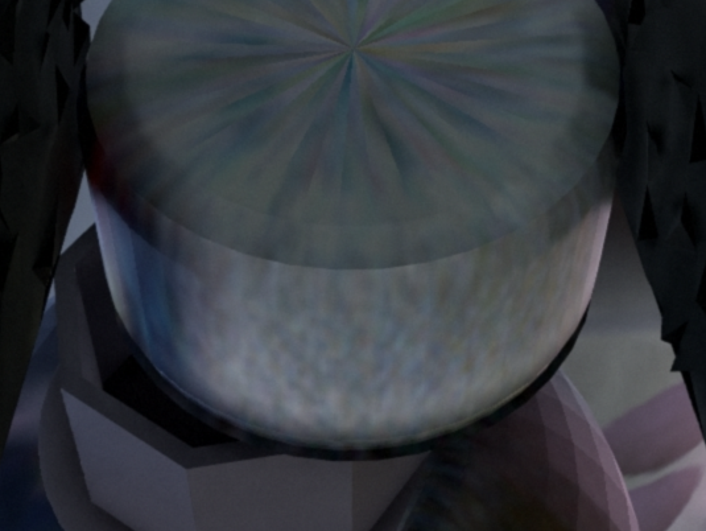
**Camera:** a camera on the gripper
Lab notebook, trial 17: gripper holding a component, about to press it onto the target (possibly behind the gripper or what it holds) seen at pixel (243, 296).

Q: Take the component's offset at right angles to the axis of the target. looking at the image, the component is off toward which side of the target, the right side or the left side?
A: the right side
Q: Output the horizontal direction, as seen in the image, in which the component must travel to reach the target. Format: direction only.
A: left
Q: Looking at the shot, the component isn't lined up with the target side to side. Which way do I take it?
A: Left
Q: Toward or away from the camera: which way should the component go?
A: Toward the camera
